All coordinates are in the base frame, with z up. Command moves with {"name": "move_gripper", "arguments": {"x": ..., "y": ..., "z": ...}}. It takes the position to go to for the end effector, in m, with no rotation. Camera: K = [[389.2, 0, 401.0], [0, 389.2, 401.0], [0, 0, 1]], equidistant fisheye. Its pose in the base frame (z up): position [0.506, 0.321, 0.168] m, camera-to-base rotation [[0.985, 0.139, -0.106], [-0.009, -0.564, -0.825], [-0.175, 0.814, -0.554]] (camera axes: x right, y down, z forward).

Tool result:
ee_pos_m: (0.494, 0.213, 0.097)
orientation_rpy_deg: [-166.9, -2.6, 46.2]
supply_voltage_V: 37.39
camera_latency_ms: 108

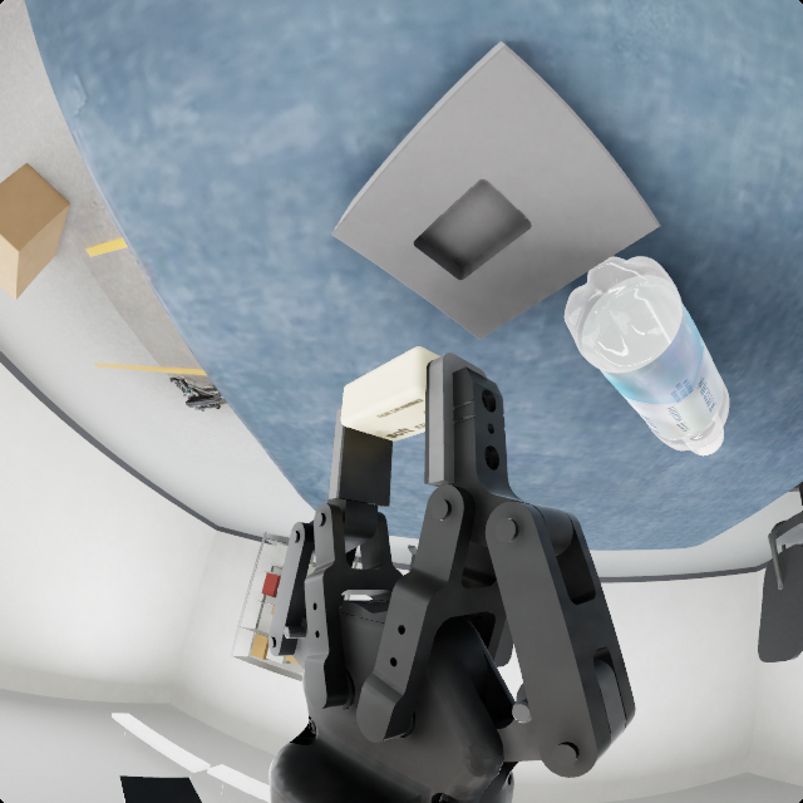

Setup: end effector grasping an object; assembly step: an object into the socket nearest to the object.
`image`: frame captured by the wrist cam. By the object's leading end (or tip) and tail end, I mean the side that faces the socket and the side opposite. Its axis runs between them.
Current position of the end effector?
(0.494, 0.213, 0.097)
